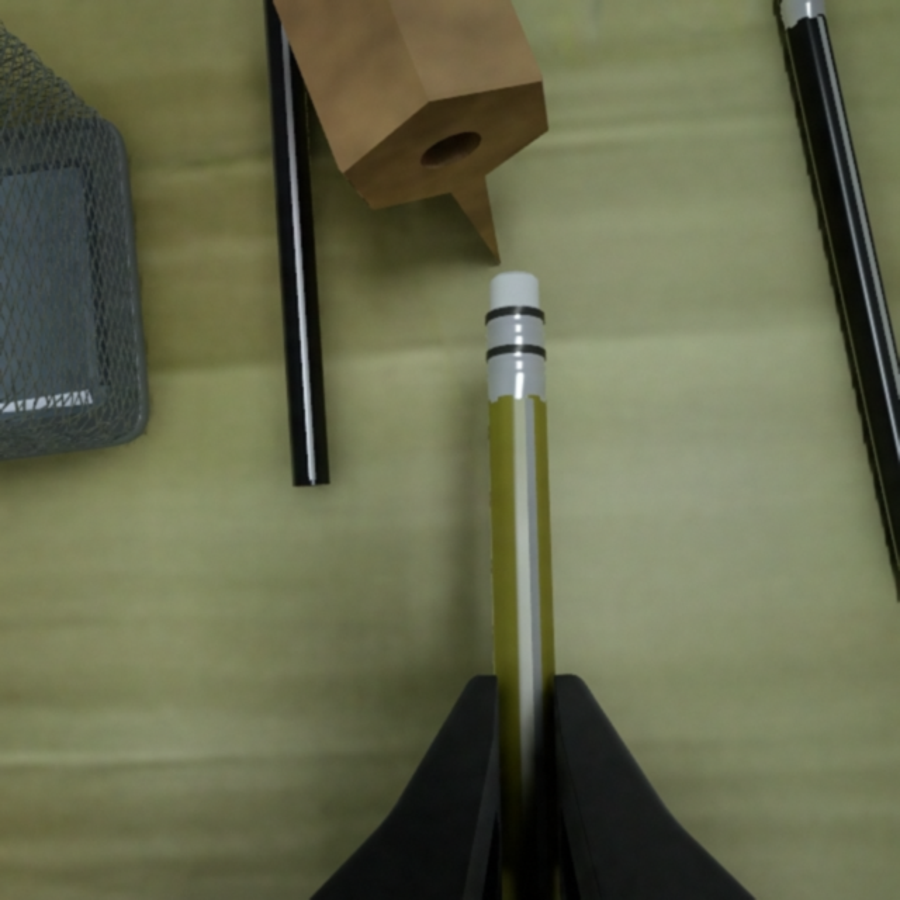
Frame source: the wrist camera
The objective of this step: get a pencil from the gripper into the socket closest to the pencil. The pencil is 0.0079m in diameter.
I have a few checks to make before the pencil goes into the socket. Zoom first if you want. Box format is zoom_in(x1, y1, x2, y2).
zoom_in(280, 70, 710, 500)
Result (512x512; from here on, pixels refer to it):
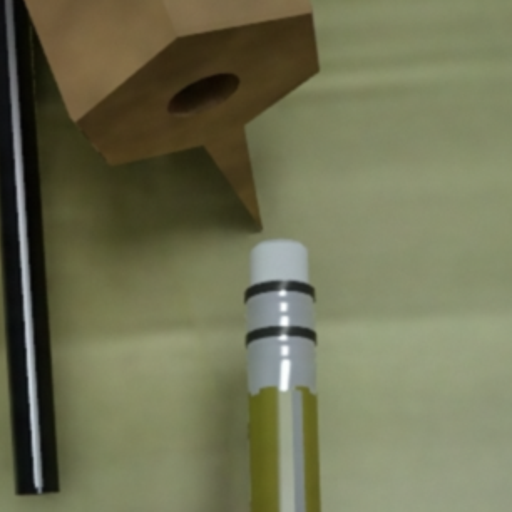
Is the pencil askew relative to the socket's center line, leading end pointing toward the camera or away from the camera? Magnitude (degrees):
Away, 9°
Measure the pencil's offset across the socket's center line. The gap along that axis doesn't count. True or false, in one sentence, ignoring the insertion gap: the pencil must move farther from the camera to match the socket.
False, it must not move farther from the camera.
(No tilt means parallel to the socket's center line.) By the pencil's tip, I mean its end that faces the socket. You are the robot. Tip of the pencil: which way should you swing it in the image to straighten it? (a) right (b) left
b
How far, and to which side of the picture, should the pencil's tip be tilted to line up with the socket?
19° to the left
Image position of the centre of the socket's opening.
(203, 95)
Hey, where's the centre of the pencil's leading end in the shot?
(278, 247)
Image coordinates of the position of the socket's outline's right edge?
(239, 79)
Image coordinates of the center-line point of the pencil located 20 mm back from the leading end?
(283, 420)
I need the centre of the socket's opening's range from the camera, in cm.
12.2 cm
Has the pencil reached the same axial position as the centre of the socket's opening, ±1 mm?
No
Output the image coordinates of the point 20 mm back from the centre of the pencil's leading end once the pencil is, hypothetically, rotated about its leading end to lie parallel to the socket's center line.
(344, 410)
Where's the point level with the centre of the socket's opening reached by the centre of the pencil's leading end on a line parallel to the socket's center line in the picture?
(221, 106)
